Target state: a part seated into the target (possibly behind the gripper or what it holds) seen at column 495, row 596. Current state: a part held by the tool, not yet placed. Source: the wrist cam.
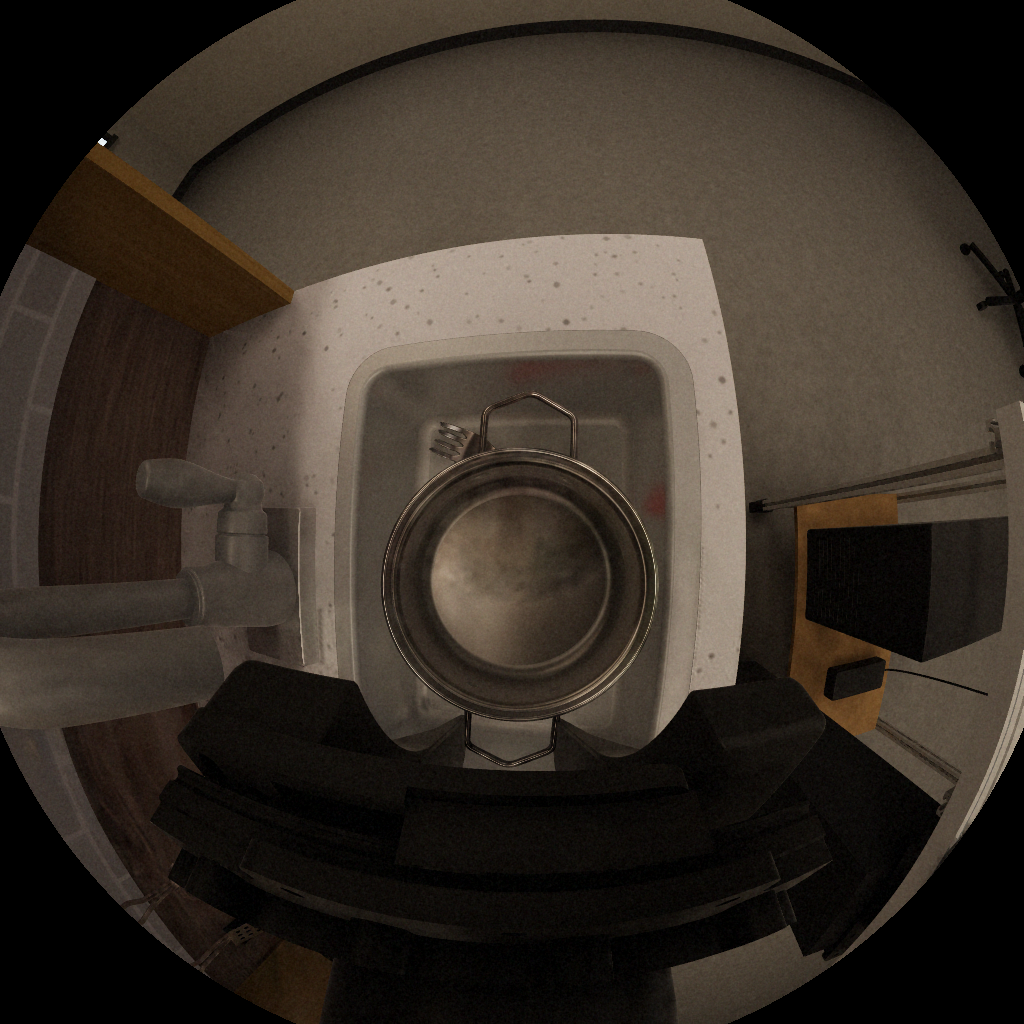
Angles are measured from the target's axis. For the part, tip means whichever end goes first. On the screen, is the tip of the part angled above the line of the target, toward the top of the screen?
No

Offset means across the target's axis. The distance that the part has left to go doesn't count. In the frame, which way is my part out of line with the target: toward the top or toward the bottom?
top

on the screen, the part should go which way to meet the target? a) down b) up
a

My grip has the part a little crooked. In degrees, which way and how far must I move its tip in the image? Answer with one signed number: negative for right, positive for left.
-10.3°

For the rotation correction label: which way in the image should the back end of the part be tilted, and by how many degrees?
Left, 10.3°

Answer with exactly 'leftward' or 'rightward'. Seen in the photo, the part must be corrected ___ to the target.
leftward

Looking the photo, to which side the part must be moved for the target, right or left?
Left

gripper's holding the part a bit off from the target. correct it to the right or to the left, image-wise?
to the left
